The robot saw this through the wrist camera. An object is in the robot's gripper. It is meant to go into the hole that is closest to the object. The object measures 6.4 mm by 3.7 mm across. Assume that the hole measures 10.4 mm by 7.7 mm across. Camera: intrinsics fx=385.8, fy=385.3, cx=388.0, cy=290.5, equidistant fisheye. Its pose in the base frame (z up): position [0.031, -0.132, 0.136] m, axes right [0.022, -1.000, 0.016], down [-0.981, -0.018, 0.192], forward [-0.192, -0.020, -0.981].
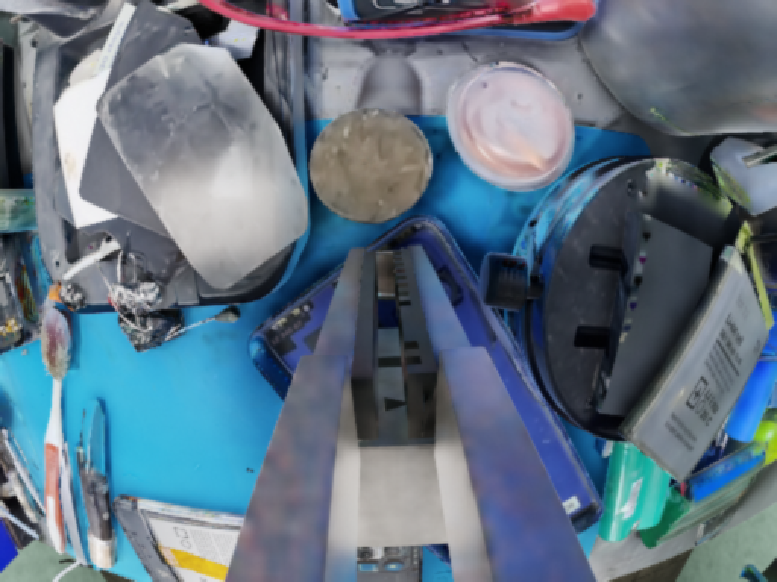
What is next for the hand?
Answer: Twist the object 7° counterclockwise, as seen from its tail end. Then slide it straight in.

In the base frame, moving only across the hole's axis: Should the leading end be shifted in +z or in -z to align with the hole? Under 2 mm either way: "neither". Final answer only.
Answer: neither

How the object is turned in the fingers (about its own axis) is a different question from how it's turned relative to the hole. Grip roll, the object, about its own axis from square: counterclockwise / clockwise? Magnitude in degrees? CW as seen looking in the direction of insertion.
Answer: Can't tell exactly from this view: probably between 16° clockwise and 14° counterclockwise. A closer look or another angle would help.

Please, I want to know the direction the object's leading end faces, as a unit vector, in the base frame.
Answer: [-1.00, -0.06, 0.01]

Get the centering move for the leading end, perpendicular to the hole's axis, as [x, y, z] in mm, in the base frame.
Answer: [0.0, -0.2, 0.8]

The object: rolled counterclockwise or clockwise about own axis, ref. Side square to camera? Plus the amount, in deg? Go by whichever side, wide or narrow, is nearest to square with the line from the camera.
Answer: Hard to tell from this view: probably between 29° clockwise and 0°. I'd look again from closer, or from another side.

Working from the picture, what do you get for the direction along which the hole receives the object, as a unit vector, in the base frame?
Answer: [-1.00, -0.06, 0.00]

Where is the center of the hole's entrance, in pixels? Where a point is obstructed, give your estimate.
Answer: [391, 361]

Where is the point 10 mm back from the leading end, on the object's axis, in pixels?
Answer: [386, 261]

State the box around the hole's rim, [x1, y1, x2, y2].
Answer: [371, 356, 411, 367]

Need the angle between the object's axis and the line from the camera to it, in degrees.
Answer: 78°

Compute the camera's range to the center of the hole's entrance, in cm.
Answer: 10.6 cm

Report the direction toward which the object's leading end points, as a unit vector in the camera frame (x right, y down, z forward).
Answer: [0.04, 0.98, 0.18]

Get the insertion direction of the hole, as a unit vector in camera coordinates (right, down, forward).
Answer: [0.04, 0.98, 0.19]

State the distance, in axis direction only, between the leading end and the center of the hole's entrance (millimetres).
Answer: 17 mm

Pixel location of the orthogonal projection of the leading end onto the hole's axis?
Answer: [388, 300]
